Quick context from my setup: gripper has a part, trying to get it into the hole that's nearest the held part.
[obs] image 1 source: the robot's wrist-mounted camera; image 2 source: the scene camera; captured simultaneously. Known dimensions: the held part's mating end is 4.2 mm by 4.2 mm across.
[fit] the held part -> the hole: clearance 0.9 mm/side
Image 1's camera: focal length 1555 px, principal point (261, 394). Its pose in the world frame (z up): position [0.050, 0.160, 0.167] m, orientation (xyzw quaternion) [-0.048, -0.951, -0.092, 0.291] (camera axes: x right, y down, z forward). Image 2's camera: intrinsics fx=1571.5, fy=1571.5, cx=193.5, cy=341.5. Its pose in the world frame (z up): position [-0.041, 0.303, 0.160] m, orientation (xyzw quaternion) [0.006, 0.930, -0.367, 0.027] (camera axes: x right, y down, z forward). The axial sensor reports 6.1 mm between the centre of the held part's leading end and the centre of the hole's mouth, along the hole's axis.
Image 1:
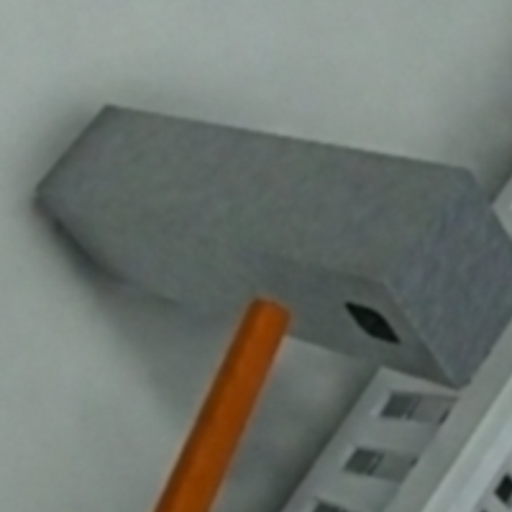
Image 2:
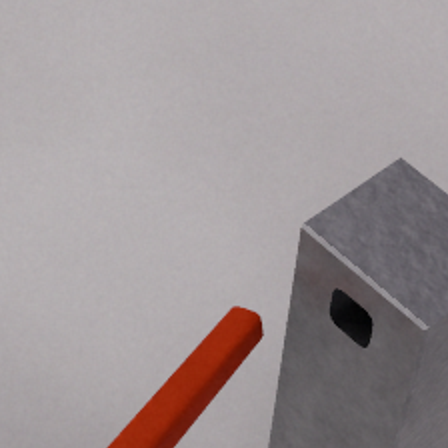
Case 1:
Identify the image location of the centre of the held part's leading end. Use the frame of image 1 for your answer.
(272, 305)
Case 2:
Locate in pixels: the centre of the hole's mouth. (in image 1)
(372, 323)
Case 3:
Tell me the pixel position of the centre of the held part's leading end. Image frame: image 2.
(249, 319)
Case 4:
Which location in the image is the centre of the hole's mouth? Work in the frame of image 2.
(351, 318)
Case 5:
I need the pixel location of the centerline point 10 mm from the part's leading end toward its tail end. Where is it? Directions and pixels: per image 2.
(200, 377)
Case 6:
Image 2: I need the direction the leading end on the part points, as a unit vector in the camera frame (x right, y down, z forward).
[0.54, -0.62, 0.57]
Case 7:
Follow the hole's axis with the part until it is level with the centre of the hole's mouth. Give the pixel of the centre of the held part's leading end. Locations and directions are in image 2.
(289, 292)
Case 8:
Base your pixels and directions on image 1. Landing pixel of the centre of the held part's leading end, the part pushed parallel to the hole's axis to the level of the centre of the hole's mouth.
(306, 261)
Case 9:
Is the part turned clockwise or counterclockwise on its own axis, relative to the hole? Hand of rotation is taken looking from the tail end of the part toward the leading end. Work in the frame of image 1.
Counterclockwise
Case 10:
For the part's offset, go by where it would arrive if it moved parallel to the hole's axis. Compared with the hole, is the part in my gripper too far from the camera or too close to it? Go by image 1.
It's too close to the camera.
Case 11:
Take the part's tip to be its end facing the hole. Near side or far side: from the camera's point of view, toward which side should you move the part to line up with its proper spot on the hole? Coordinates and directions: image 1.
Far side
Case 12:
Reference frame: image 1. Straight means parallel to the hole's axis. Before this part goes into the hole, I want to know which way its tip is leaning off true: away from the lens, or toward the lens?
Toward the lens
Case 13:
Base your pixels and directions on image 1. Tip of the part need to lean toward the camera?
No
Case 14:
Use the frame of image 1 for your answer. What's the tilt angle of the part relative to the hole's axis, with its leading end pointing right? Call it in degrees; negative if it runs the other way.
-13.6
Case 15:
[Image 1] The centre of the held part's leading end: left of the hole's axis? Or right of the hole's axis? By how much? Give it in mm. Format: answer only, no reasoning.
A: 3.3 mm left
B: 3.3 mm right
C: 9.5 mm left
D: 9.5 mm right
C
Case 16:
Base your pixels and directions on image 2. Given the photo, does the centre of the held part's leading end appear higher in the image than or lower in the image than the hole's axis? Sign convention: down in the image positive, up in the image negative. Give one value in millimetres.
-6.2
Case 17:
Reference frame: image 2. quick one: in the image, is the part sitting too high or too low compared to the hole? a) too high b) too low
a
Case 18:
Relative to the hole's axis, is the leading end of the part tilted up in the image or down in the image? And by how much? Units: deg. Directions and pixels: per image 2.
12.2° up
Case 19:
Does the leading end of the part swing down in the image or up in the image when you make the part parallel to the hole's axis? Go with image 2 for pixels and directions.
Down
